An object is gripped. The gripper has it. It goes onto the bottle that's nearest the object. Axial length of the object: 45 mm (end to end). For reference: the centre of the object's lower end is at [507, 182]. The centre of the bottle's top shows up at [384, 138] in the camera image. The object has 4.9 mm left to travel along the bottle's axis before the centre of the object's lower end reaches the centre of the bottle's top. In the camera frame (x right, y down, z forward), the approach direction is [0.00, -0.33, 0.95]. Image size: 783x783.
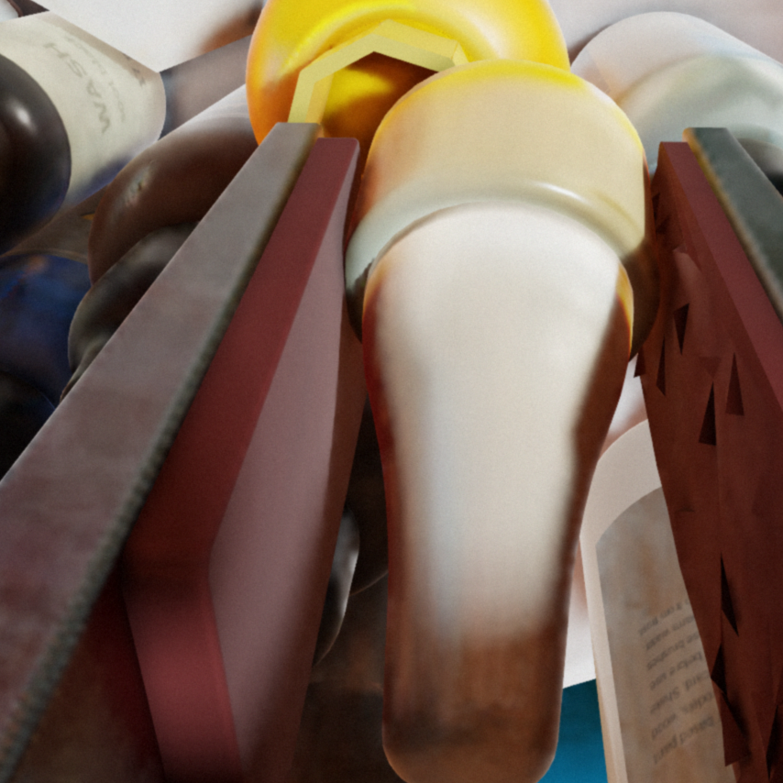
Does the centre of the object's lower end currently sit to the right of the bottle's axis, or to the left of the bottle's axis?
Right
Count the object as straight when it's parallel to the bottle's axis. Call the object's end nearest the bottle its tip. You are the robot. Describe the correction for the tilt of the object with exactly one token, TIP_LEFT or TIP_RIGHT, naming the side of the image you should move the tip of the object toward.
TIP_LEFT
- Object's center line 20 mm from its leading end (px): [495, 360]
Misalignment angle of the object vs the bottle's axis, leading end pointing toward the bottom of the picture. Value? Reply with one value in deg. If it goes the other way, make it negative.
-18.9
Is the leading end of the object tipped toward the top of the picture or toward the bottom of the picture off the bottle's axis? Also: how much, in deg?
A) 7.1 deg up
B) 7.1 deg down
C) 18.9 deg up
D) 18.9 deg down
C
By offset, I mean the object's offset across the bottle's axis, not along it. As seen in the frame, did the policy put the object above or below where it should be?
Below
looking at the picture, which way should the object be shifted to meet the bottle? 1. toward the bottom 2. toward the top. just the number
2
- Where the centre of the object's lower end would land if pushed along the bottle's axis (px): [507, 166]
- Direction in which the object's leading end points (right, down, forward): [0.03, -0.61, 0.79]
